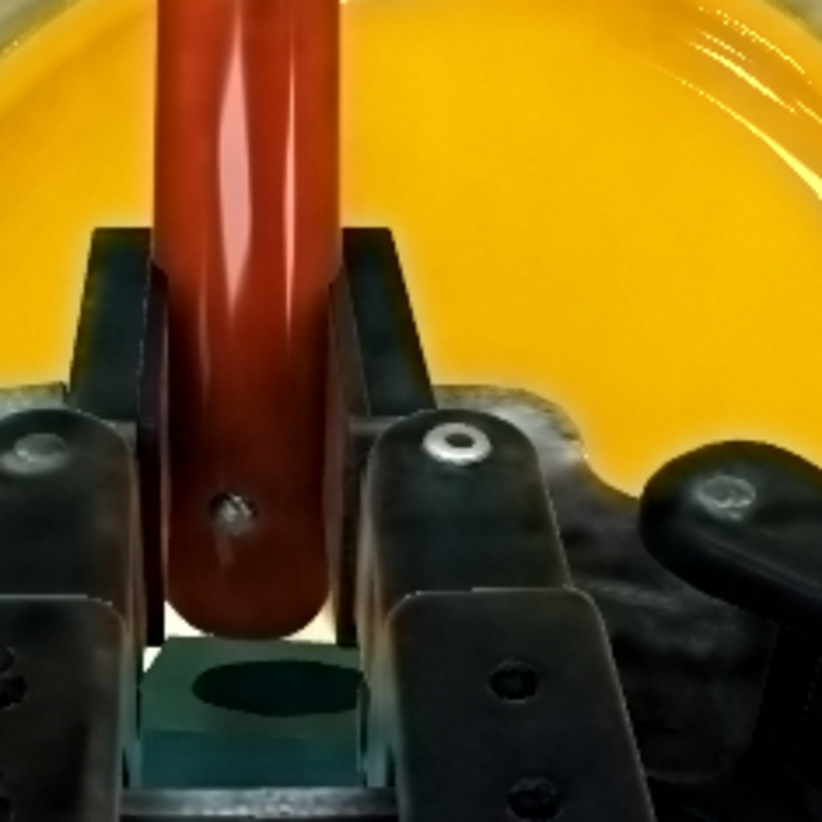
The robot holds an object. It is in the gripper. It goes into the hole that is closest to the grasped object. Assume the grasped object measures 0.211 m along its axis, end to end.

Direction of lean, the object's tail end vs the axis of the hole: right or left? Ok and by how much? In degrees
0.5° right
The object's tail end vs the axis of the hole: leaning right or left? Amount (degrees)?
0.5° right
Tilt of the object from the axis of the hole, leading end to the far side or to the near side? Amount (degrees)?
13.4° to the far side
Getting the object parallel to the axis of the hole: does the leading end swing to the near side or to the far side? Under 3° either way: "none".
Near side
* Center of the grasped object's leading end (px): (246, 630)
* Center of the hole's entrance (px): (286, 686)
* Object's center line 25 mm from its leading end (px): (245, 402)
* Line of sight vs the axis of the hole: 68.3°
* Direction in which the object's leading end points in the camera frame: [-0.01, 0.94, 0.35]
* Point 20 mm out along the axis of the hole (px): (285, 494)
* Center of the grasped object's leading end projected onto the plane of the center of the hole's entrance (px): (247, 687)
